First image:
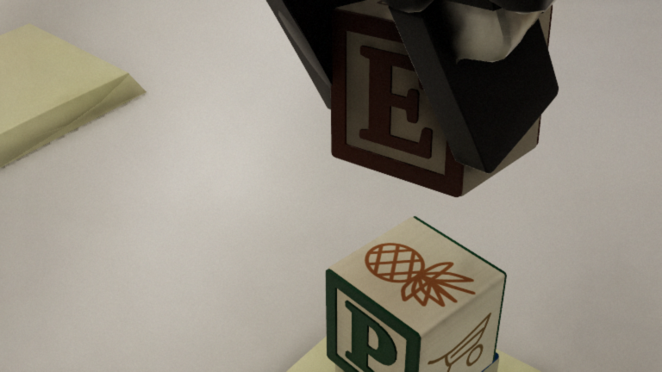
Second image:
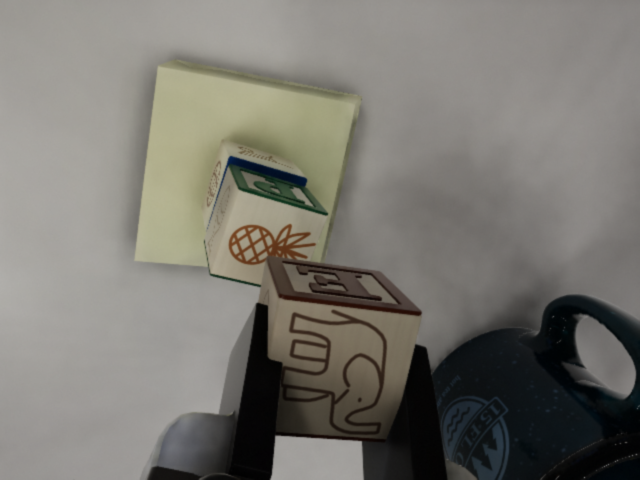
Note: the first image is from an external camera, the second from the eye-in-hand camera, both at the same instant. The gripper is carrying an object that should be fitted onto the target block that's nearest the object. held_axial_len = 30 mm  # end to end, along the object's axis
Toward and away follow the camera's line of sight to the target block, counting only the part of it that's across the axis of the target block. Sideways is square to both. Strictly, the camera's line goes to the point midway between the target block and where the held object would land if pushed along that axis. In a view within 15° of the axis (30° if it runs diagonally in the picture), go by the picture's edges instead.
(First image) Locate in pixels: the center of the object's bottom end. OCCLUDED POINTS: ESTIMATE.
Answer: (435, 151)
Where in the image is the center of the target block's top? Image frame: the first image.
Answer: (415, 270)
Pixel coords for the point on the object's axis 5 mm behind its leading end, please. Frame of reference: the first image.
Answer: (436, 128)
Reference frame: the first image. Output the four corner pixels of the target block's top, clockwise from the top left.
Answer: (323, 268), (413, 213), (508, 272), (418, 337)
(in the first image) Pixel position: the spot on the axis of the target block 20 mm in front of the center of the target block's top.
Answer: (420, 200)
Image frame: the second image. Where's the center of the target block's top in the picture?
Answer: (269, 244)
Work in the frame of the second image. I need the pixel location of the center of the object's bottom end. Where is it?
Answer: (313, 318)
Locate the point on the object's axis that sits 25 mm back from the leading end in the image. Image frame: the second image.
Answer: (334, 363)
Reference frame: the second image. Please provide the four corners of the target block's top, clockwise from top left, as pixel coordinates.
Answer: (239, 186), (330, 213), (297, 296), (208, 276)
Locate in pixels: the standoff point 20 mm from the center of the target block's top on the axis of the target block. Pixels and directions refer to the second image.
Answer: (282, 272)
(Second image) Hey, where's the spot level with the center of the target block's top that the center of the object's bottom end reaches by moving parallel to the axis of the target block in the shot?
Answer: (284, 259)
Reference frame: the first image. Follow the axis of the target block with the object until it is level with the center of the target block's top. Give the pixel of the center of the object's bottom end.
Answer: (425, 291)
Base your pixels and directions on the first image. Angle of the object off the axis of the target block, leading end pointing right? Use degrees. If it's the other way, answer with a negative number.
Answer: 1
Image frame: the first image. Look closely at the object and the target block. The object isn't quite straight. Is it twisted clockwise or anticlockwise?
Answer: anticlockwise
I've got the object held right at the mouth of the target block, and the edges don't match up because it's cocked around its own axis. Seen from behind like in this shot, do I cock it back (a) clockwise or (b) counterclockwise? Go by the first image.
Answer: a
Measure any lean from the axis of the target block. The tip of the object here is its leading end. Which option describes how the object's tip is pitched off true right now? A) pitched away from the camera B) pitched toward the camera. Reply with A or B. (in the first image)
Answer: B
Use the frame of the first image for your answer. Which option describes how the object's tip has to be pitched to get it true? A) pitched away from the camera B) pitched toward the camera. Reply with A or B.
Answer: A
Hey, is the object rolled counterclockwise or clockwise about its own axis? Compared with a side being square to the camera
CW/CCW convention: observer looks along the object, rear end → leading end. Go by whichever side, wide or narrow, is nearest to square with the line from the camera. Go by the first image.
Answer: Clockwise
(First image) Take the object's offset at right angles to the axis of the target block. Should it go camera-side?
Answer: No.
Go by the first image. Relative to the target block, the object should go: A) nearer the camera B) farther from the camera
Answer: B
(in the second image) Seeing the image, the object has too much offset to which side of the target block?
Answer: The right
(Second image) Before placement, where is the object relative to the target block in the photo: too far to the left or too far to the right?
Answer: It's too far to the right.
